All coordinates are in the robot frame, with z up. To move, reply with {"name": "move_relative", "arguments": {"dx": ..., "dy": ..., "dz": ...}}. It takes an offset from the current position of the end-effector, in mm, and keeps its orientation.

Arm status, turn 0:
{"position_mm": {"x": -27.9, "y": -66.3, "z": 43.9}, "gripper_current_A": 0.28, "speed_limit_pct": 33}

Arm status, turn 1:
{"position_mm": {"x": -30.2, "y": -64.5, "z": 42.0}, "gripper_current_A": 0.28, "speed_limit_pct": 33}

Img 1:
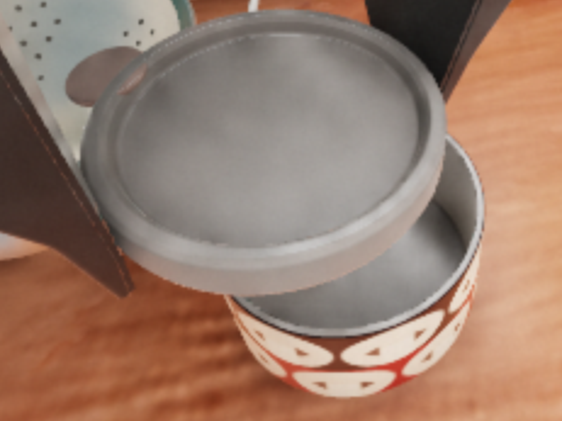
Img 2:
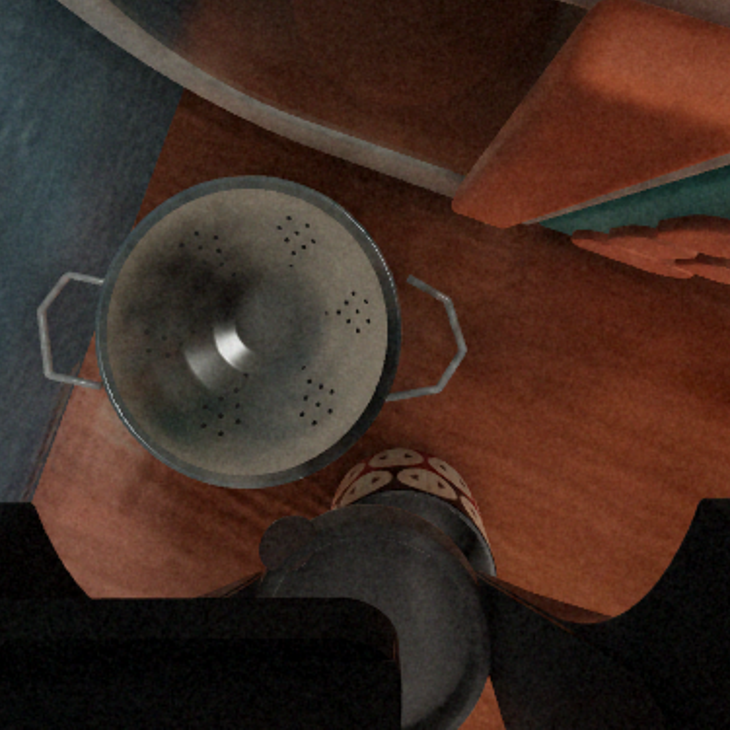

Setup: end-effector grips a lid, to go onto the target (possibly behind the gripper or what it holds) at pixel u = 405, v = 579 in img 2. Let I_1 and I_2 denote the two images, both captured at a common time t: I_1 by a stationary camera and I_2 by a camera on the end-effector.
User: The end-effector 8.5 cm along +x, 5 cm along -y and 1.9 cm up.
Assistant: {"name": "move_relative", "arguments": {"dx": 85.0, "dy": -50.0, "dz": 19.0}}
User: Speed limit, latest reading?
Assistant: 33%
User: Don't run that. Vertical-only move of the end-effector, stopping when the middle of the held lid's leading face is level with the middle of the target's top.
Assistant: {"name": "move_relative", "arguments": {"dx": 0.0, "dy": 0.0, "dz": -22.4}}
